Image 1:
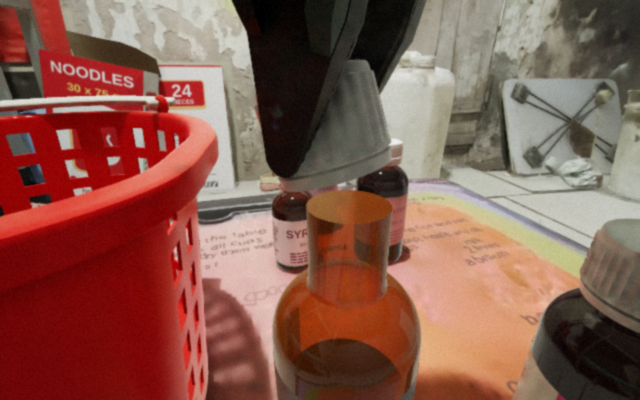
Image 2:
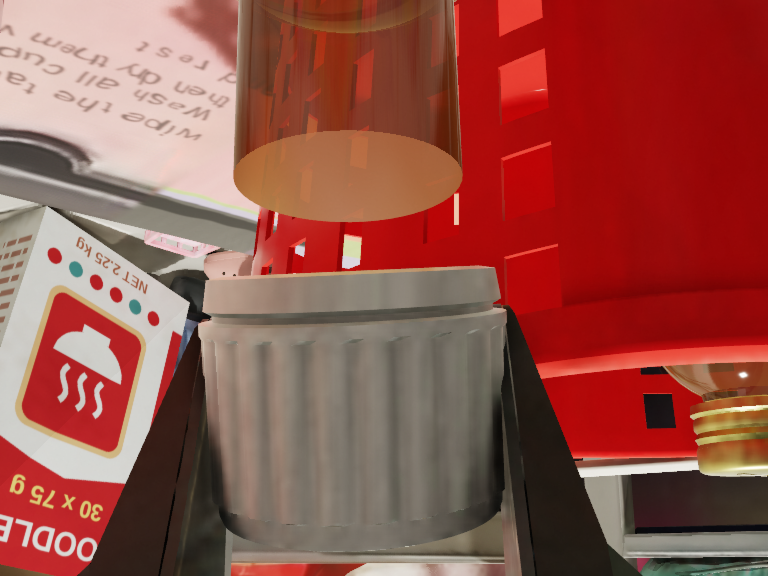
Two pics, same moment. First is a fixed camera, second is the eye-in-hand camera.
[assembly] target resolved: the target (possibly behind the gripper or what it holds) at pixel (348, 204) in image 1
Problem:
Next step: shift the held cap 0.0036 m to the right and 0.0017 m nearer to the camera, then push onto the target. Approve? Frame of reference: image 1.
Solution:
Not yet. Tilt the held cap's tail end 16.1° to the right and 6.5° nearer to the camera, pivoting on its leading end. Then make that move, and slide it straight on.
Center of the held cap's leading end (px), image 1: [336, 173]
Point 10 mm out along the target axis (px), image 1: [349, 170]
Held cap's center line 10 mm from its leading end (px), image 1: [326, 138]
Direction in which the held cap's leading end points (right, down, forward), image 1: [0.28, 0.93, 0.24]
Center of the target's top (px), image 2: [348, 182]
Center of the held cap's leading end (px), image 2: [351, 271]
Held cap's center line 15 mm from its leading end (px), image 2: [357, 410]
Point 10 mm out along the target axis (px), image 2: [349, 272]
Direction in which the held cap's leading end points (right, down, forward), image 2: [-0.04, -1.00, -0.02]
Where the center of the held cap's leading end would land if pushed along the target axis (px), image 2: [350, 196]
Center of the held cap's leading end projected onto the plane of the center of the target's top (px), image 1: [336, 202]
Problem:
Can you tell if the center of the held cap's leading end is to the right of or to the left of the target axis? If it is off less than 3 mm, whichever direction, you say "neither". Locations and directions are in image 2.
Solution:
neither
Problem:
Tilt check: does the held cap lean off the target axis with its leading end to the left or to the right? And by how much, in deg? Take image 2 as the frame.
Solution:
Left, 2.0°
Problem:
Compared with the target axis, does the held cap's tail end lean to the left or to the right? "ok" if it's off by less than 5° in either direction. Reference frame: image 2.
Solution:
ok
